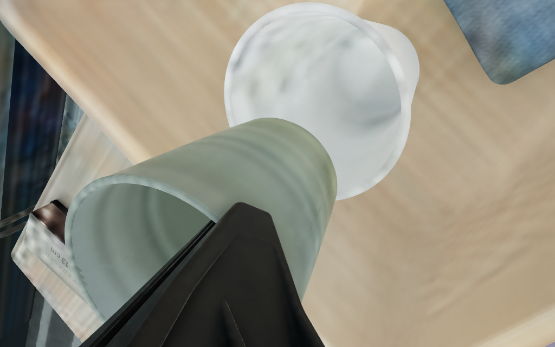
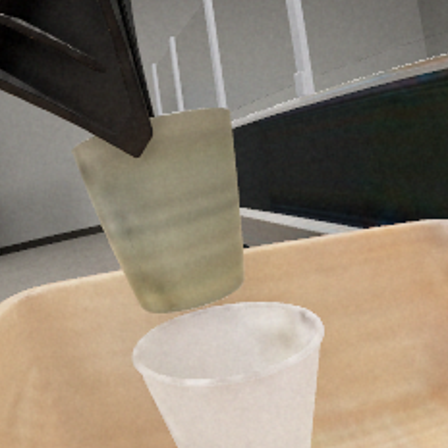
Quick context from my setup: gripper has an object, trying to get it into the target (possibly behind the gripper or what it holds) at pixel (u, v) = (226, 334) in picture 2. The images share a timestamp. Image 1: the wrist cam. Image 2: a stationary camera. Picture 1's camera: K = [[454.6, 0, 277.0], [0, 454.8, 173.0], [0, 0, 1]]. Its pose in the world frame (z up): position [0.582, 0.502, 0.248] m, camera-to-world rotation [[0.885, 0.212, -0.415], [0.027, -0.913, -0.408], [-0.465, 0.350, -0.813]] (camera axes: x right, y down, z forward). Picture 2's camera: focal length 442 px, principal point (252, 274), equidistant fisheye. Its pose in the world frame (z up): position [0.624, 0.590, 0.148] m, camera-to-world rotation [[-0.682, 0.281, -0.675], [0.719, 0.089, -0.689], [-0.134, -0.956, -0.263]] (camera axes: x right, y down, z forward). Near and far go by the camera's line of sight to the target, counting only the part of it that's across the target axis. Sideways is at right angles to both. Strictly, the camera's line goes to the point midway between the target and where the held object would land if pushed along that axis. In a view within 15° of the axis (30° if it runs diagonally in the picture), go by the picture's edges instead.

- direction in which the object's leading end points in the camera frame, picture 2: [0.22, 0.94, 0.25]
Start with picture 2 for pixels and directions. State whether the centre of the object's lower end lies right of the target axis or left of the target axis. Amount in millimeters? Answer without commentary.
left, 12.3 mm
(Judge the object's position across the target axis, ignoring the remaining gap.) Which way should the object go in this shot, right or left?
It should go right.
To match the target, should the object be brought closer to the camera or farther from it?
Closer
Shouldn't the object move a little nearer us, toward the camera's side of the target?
Yes
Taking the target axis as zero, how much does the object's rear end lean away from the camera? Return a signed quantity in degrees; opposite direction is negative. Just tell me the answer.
1
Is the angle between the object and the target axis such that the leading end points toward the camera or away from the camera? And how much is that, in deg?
toward, 1°
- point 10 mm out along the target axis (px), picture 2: (223, 314)
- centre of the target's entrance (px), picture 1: (307, 109)
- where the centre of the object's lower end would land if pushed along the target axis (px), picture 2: (198, 321)
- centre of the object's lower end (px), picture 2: (193, 294)
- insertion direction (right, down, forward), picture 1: [0.47, -0.35, 0.81]
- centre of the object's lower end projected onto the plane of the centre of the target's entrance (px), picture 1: (294, 162)
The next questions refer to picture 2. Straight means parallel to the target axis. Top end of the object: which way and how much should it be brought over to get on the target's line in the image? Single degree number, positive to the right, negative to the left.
5°
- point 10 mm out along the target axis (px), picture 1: (297, 115)
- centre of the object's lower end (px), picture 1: (280, 173)
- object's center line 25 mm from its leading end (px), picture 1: (254, 200)
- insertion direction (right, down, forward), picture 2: [0.13, 0.96, 0.26]
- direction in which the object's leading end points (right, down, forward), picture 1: [0.42, -0.43, 0.80]
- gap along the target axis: 14.4 mm
